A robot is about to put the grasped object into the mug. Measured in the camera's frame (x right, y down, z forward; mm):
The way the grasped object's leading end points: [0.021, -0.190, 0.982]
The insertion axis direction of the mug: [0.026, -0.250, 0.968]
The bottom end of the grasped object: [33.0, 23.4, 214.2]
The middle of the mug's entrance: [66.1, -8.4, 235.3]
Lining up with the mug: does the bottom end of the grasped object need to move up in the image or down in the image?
up

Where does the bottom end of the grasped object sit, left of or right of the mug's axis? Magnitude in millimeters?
32.3 mm left

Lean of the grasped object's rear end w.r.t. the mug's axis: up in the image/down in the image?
up
